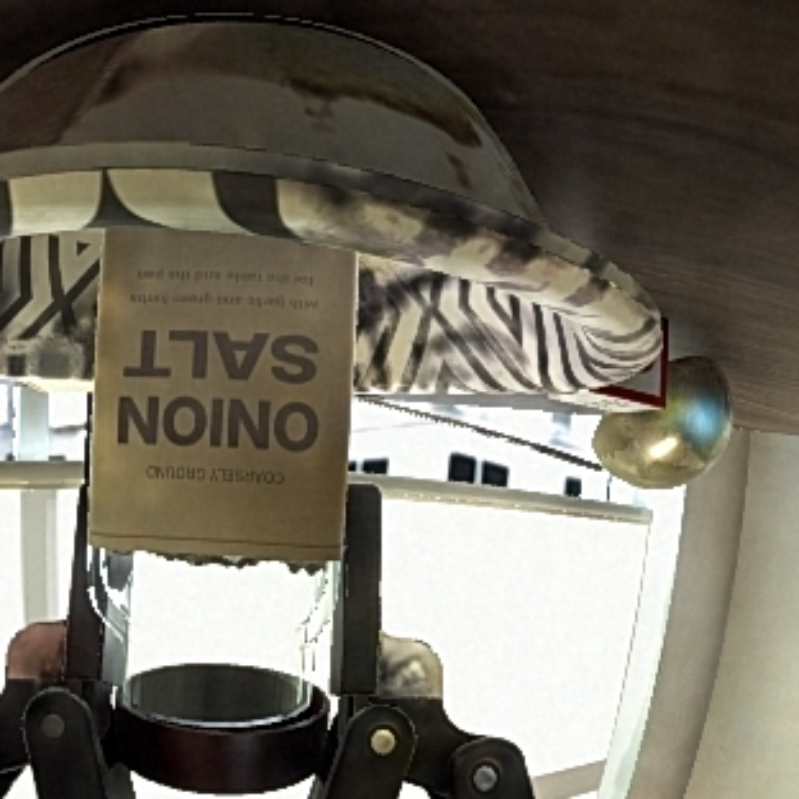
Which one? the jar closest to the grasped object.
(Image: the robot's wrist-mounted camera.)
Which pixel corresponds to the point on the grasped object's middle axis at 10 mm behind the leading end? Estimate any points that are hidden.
[220, 738]
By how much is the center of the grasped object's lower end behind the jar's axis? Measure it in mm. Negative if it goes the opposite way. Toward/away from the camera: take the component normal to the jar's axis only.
5.4
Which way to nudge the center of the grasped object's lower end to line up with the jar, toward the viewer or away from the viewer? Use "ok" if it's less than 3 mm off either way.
toward
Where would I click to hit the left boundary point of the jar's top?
[114, 684]
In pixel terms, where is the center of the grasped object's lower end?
[223, 693]
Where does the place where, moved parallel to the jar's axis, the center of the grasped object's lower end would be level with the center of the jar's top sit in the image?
[223, 682]
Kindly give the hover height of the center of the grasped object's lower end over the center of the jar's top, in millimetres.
2.4 mm
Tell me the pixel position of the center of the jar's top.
[212, 690]
